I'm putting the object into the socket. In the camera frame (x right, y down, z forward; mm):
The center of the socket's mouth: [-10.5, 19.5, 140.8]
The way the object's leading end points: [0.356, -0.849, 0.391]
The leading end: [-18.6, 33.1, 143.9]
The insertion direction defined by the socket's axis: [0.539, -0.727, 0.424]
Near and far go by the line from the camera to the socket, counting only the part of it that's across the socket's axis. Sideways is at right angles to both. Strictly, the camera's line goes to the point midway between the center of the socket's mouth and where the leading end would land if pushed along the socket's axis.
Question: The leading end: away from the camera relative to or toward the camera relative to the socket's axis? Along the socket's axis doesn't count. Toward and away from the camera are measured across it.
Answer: Away
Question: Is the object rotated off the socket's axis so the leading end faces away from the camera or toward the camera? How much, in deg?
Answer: 2 degrees toward
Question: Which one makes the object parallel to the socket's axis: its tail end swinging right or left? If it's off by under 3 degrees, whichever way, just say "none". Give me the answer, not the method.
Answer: Left
